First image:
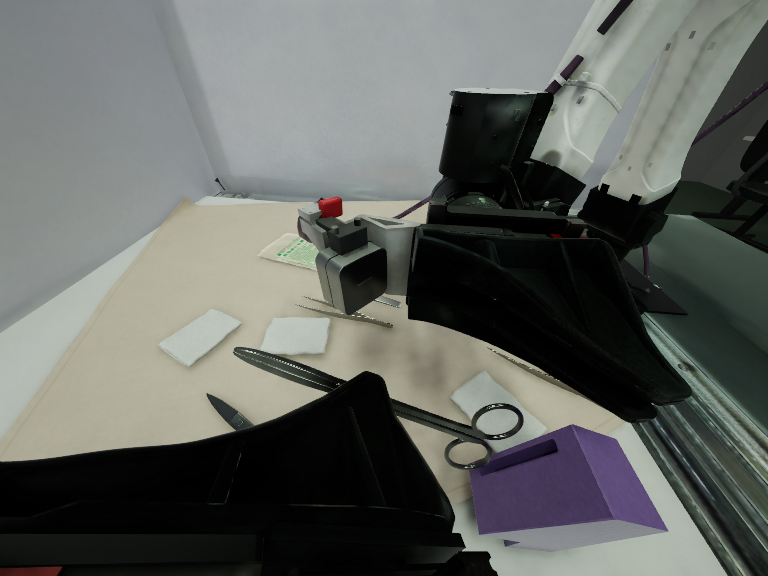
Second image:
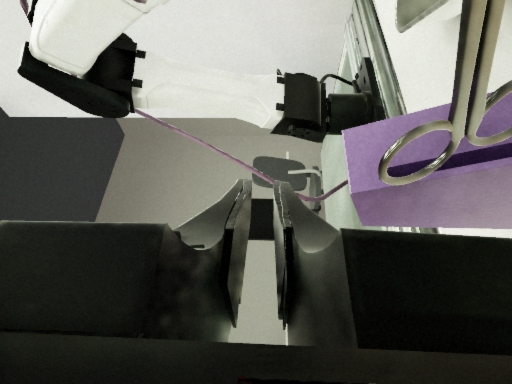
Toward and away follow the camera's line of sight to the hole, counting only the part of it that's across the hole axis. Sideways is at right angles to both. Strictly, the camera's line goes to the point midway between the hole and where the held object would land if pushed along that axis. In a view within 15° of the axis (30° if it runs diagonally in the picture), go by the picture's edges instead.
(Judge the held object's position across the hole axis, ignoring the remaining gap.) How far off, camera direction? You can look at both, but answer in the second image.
5.4 mm too close to the camera.

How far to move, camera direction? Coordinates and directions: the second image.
5.4 mm away from the camera.

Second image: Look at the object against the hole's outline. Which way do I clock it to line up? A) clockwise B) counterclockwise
A

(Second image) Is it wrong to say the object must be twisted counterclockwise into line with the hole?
Yes

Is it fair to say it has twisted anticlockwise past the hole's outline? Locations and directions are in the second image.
Yes

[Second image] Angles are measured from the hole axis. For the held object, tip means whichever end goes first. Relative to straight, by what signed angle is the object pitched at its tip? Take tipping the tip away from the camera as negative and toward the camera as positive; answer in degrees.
-3°

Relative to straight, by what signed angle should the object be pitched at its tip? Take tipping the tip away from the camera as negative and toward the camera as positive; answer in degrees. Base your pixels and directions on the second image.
+3°

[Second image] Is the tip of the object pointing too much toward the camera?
No
